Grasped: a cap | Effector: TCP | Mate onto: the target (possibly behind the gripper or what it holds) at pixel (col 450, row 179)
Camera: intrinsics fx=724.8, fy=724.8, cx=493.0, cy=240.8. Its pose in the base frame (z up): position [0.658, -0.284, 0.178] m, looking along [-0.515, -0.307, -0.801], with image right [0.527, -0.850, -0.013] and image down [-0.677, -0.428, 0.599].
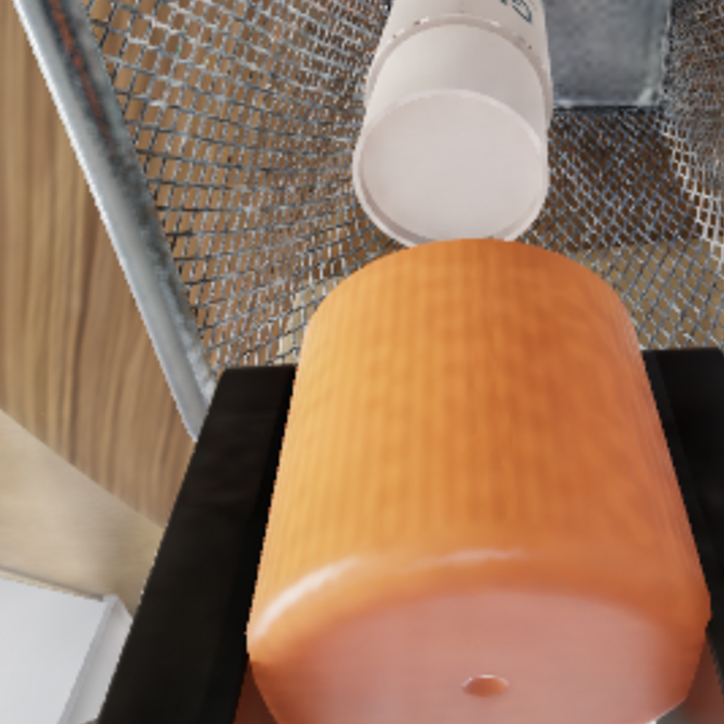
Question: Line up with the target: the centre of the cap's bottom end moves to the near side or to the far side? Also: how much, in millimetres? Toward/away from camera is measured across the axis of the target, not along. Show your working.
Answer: Leading end at (471, 368), target at (450, 179)
Gap along the axis ≈ 32.8 mm
Pushed straight on, it lands at (481, 165)
Its miss has a component of 16.5 px to the near side
Scale that way ≈ 7.09 px/mm
Offset = 16.5 / 7.09 = 2.3 mm
=> 2.3 mm to the far side
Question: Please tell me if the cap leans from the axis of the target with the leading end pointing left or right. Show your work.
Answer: Leading end at (471, 368)
20 mm back along its center line: (481, 610)
If it were straight, that would be at (458, 608)
The difference has a component of 22.9 px right
At about 16.2 px/mm, that's 22.9 / 16.2 = 1.4 mm
Its rear end leans asin(1.4 / 20) = 4° that way, so its leading end points left
=> Left
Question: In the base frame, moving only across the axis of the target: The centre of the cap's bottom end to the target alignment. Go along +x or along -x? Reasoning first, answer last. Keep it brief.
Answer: Move right ≈ -3.6 mm, along [0.44, -0.90, 0.00]
Move to the far side ≈ 2.3 mm, along [-0.90, -0.44, 0.00]
x: -3.6 × 0.44 + 2.3 × -0.9 = -3.7 mm
=> -x
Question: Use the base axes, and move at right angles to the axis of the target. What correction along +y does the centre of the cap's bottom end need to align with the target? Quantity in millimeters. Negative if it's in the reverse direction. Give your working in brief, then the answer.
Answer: Move right ≈ -3.6 mm, along [0.44, -0.90, 0.00]
Move to the far side ≈ 2.3 mm, along [-0.90, -0.44, 0.00]
y: -3.6 × -0.9 + 2.3 × -0.44 = 2.2 mm
=> 2.2
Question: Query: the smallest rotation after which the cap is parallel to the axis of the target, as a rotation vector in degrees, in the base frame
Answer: [-4, -1, 0]
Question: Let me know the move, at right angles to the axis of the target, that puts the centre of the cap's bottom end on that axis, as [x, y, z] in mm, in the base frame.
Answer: [-3.7, 2.2, 0.0]
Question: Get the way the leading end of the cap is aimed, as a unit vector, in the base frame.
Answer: [-0.02, 0.07, -1.00]
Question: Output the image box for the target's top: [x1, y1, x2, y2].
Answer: [352, 88, 548, 255]
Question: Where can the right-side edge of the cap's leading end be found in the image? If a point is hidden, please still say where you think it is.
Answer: (632, 371)
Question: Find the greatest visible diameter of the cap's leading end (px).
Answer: 334
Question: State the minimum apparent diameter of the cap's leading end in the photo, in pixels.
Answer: 231
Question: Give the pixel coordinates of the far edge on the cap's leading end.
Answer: (460, 467)
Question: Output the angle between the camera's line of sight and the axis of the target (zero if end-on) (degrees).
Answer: 32
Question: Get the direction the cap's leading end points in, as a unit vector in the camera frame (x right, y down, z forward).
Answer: [-0.06, -0.61, 0.79]
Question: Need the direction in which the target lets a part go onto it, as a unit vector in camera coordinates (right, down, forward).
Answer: [0.01, -0.60, 0.80]
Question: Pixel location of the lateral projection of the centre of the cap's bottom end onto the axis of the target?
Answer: (427, 383)
